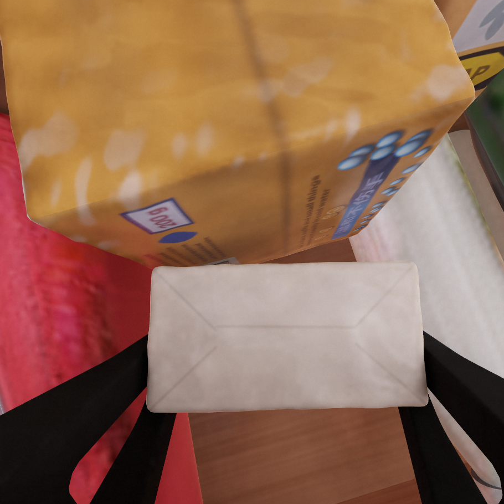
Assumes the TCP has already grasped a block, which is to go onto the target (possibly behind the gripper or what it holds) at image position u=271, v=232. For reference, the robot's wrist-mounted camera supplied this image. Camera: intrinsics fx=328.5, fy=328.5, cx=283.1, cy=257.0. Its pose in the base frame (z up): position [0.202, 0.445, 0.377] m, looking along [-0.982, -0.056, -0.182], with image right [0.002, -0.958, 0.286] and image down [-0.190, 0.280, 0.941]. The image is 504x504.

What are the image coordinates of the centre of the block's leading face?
(284,273)
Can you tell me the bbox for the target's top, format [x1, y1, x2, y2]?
[37, 110, 472, 285]
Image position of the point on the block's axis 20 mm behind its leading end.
(285,328)
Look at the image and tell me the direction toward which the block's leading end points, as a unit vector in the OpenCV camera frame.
[-0.02, -0.99, 0.15]
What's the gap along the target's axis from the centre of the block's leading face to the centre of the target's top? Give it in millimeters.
12 mm
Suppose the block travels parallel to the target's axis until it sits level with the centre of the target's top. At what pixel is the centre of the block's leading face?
(275,242)
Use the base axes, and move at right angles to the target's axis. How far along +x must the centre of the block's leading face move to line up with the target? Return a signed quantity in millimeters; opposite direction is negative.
15
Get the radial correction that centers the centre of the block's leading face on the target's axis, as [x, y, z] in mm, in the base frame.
[15.2, 1.0, 0.0]
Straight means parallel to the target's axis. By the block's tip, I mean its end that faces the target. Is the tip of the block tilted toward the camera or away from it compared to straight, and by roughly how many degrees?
Toward the camera, 2°
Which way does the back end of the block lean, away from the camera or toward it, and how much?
Away from the camera, 2 degrees.
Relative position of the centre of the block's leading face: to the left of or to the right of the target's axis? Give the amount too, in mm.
0 mm
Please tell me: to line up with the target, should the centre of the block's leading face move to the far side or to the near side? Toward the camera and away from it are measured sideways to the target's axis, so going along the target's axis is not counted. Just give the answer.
near side
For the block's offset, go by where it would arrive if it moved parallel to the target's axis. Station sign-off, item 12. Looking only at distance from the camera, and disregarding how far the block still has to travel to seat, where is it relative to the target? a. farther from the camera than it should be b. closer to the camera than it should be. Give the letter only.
a
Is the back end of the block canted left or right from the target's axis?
left
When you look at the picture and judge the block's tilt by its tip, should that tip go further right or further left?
The tip should go further left.
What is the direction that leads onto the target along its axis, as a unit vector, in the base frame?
[0.00, 0.00, -1.00]
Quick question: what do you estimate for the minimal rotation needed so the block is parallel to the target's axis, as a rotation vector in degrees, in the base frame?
[15, 3, 0]
